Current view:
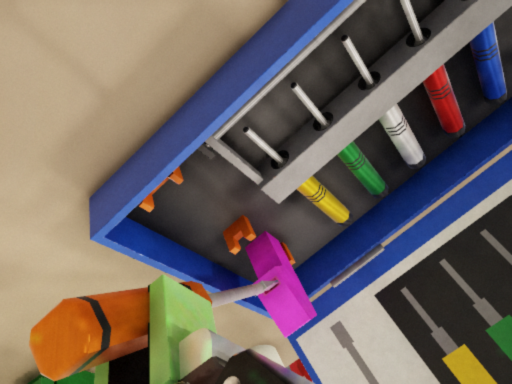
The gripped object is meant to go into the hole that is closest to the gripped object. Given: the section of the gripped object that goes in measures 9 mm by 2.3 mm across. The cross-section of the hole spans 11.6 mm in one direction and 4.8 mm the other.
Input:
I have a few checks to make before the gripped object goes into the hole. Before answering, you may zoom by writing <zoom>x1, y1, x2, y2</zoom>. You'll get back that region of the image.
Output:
<zoom>200, 230, 300, 330</zoom>
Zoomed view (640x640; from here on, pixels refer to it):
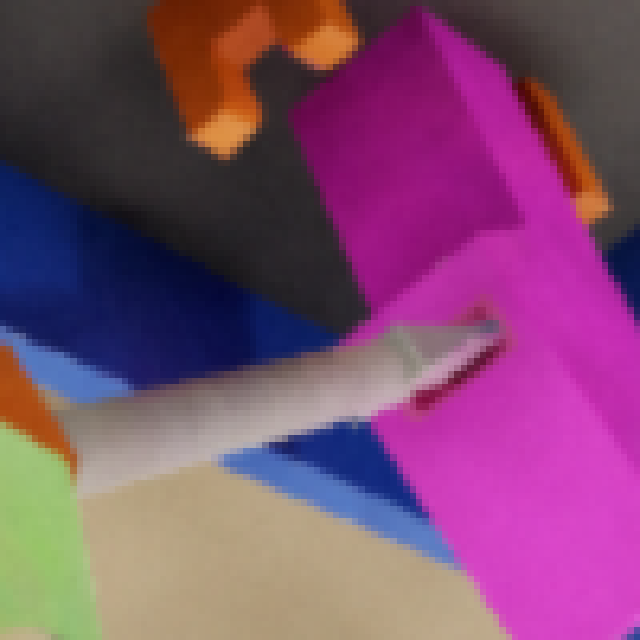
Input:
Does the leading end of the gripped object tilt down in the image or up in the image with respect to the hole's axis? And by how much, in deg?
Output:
0 deg
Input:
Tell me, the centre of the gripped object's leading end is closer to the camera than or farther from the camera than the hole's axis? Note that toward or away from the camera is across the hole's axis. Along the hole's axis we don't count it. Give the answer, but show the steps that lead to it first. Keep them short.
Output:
Leading end at (466, 351), hole at (450, 359)
Gap along the axis ≈ 2.4 mm
Pushed straight in, it lands at (474, 349)
Its miss has a component of 26.4 px closer to the camera
Scale that way ≈ 9.41 px/mm
Offset = 26.4 / 9.41 = 2.8 mm
So: closer
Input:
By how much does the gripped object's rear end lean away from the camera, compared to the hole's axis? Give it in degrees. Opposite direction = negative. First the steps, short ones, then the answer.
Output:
Leading end at (466, 351)
50 mm back along its center line: (268, 402)
If it were straight, that would be at (260, 408)
The difference has a component of 8.7 px closer to the camera
At about 11.38 px/mm, that's 8.7 / 11.38 = 0.8 mm
Its rear end leans asin(0.8 / 50) = 1° that way, so its leading end points farther from the camera
So: -1
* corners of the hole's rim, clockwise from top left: (393, 372), (479, 305), (507, 345), (420, 413)
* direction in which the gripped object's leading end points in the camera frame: [0.36, 0.14, 0.92]
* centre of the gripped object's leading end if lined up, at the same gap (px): (441, 361)
